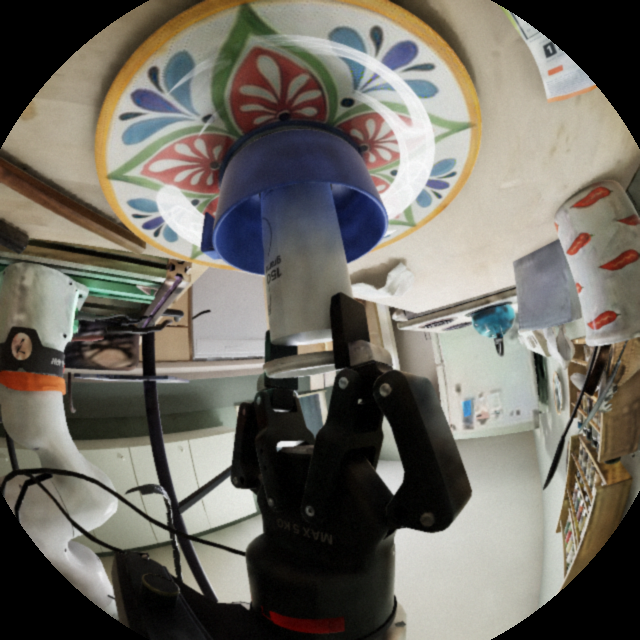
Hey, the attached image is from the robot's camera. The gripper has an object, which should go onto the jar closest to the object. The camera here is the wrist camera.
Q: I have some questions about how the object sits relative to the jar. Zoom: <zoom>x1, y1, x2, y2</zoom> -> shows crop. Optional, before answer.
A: <zoom>190, 260, 400, 470</zoom>
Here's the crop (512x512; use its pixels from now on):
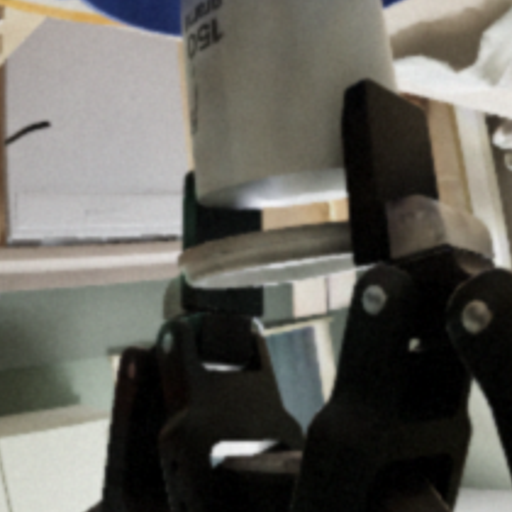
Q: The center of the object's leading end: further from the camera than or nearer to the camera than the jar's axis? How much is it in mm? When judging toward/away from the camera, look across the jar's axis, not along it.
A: Hard to tell from this view: somewhere between 8.0 mm nearer and 9.0 mm further. A closer look or another angle would help.
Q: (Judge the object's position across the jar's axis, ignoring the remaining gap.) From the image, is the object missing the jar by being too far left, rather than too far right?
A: Yes
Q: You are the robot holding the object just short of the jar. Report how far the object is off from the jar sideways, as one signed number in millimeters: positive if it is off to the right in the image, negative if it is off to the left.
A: -4.6 mm
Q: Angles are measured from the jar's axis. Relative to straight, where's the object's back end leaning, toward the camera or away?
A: It's leaning toward the camera.
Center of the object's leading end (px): (292, 245)
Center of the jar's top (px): (306, 190)
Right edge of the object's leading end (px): (406, 227)
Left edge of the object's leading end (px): (179, 260)
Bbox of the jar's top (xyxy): [197, 166, 413, 209]
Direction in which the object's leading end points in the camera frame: [-0.15, -0.95, 0.29]
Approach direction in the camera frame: [-0.13, -0.97, 0.21]
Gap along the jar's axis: 12.1 mm
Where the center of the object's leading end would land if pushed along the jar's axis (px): (285, 190)
